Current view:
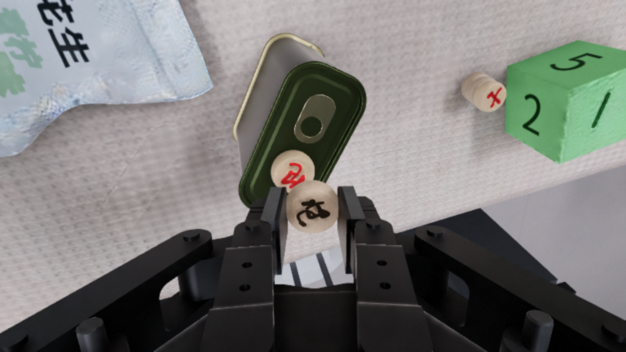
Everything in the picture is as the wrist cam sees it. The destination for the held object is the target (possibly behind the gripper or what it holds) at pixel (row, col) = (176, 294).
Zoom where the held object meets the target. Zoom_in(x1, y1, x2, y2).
zoom_in(240, 80, 390, 230)
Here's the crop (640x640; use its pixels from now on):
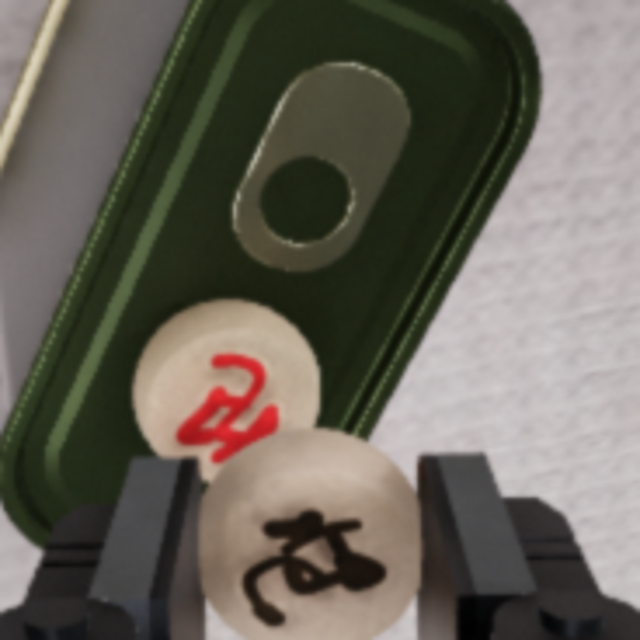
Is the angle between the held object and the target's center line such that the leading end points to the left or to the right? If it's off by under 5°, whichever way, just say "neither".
right
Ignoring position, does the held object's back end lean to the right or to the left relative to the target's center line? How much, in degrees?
11.2° left
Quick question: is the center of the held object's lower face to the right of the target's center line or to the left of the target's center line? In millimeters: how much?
3.7 mm right
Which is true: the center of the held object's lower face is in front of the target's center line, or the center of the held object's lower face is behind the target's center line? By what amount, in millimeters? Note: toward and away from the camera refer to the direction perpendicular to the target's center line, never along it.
6.0 mm in front
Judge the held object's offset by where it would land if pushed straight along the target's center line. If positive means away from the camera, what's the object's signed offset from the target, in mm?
-6.0 mm
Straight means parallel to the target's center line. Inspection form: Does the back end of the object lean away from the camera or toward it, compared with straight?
The back end leans 5.1° toward the camera.
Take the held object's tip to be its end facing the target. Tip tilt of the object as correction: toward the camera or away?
As correction, the tip should be tilted 5.1° toward the camera.
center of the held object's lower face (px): (309,517)
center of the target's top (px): (234,411)
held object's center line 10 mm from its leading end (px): (311,570)
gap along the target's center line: 35.4 mm
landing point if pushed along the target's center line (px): (247,363)
